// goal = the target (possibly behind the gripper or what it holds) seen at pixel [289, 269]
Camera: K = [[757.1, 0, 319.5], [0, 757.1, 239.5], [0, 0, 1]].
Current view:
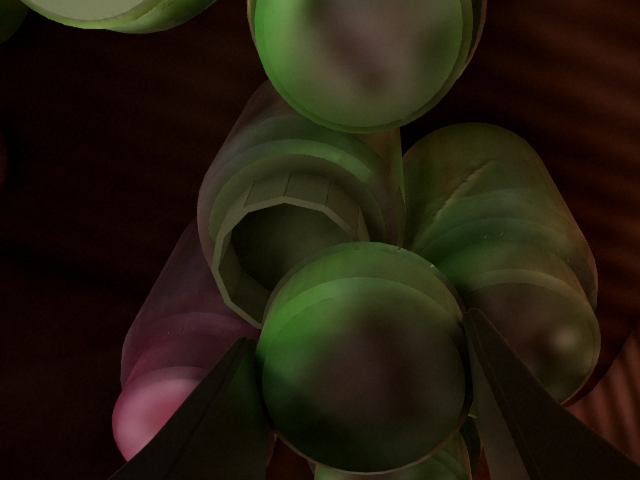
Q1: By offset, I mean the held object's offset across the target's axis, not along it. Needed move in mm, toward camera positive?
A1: 4.9 mm
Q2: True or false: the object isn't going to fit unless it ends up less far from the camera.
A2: True
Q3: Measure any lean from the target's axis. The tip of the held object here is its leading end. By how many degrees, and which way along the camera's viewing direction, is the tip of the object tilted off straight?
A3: 7° away from the camera
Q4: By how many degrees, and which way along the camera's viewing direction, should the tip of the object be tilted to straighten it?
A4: 7° toward the camera
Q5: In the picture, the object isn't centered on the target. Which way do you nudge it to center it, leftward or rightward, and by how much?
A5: Leftward, 16.3 mm
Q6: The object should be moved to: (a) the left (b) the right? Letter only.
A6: a
